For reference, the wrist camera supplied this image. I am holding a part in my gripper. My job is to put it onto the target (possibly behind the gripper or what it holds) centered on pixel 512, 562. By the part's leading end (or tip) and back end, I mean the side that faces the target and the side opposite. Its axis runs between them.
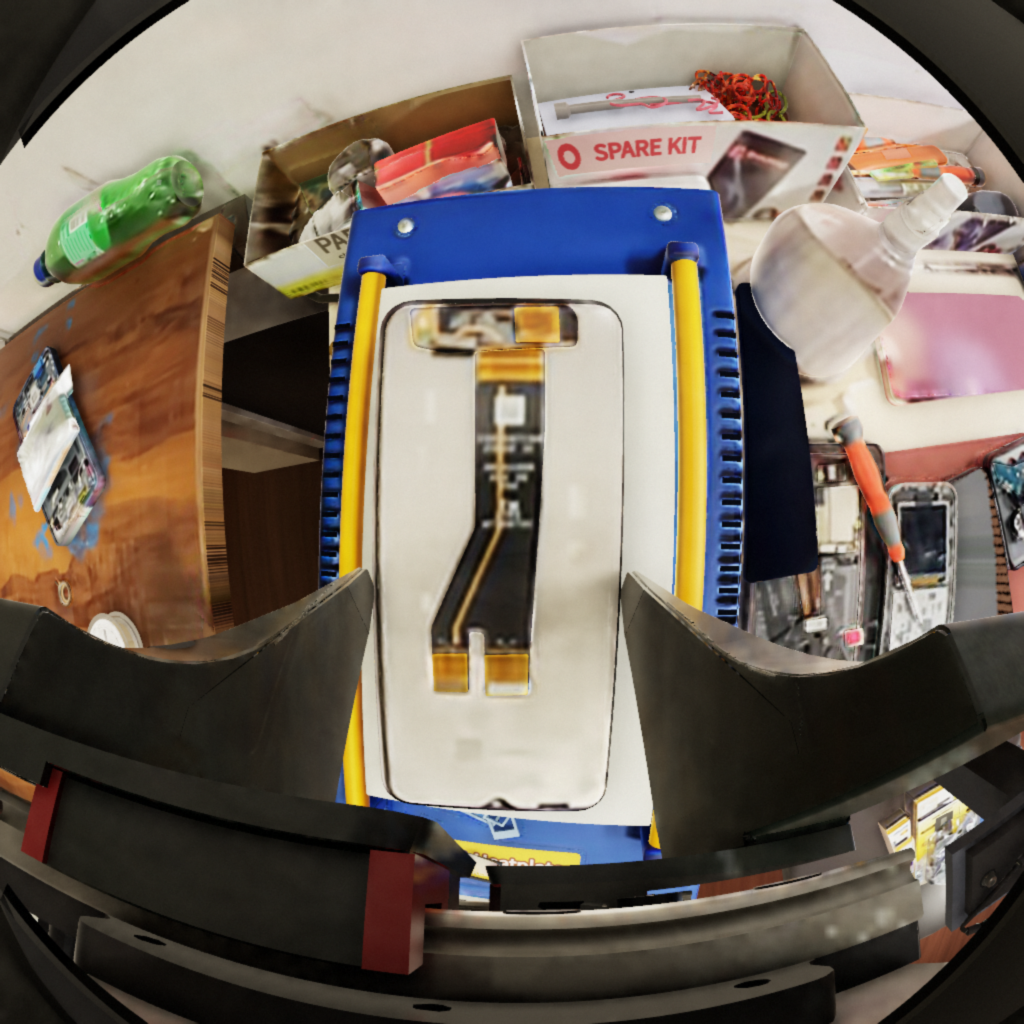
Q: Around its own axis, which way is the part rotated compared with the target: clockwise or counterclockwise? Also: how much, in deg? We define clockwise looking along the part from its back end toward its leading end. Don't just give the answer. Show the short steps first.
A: Across its leading end, its midline runs from (372, 564) to (620, 570)
Matched to the target, that would run from (372, 563) to (620, 571)
So it's rolled about 1° counterclockwise
So: Counterclockwise, 1 degree
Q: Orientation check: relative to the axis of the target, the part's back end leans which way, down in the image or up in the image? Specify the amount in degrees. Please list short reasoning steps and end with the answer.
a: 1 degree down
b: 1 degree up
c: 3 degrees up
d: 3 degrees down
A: Leading end at (496, 568)
10 mm back along its center line: (495, 573)
If it were straight, that would be at (489, 571)
The difference has a component of 2.1 px down in the image
At about 3.63 px/mm, that's 2.1 / 3.63 = 0.6 mm
Its back end leans asin(0.6 / 10) = 3° that way, so its leading end points up in the image
So: d
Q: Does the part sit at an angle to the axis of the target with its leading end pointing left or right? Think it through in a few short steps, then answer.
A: Leading end at (496, 568)
10 mm back along its center line: (495, 573)
If it were straight, that would be at (489, 571)
The difference has a component of 5.6 px right
At about 3.59 px/mm, that's 5.6 / 3.59 = 1.6 mm
Its back end leans asin(1.6 / 10) = 9° that way, so its leading end points left
So: Left
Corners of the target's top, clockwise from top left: (377, 279), (678, 269), (654, 842), (362, 809)
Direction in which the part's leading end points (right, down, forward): [0.00, -0.02, 1.00]
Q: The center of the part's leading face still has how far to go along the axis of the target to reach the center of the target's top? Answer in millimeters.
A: Hard to tell when looking along the axis: roughly 15 to 34 mm. A side view would settle it.
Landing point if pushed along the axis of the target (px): (510, 563)
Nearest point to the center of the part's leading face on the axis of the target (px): (498, 567)
